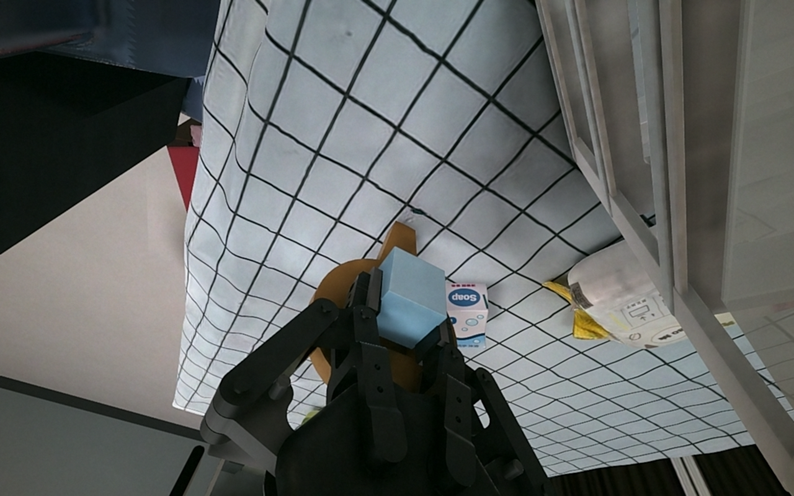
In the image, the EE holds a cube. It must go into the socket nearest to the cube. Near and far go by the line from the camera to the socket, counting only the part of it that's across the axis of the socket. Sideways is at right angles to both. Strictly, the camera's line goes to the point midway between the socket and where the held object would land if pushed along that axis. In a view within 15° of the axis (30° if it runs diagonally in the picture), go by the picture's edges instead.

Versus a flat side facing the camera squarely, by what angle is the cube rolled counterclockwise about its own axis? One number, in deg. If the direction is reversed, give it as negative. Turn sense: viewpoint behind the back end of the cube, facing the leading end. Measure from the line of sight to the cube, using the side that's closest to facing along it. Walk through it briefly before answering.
Across its leading end, its midline runs from [363, 302] to [413, 324]
Square to the camera, that would run from [367, 294] to [410, 334]
So it's rolled about 27° counterclockwise
Answer: +27
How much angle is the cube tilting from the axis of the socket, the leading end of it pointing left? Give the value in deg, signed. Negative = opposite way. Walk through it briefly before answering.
Leading end at [388, 314]
30 mm back along its center line: [414, 285]
If it were straight, that would be at [413, 286]
The difference has a component of 0.0 px left
At about 1.82 px/mm, that's 0.0 / 1.82 = 0.0 mm
Its back end leans asin(0.0 / 30) = 0° that way
Answer: 0
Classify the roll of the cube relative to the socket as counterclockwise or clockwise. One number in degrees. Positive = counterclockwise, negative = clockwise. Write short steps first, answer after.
Across its leading end, its midline runs from [363, 302] to [413, 324]
Matched to the socket, that would run from [363, 302] to [413, 324]
So it's rolled about 0°
Answer: 0
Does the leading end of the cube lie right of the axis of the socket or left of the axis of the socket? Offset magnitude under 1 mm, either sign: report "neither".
Left
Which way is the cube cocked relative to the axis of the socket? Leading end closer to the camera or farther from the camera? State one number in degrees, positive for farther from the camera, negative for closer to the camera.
-3
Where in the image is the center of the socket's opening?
[391, 321]
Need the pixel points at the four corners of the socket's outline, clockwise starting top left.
[370, 287], [418, 308], [414, 359], [358, 337]
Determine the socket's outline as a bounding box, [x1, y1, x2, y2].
[358, 287, 418, 359]
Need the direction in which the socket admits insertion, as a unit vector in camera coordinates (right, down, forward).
[-0.47, 0.63, 0.62]
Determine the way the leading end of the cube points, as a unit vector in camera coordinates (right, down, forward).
[-0.50, 0.65, 0.58]
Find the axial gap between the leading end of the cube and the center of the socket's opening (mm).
3.3
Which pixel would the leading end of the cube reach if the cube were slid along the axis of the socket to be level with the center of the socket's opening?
[386, 316]
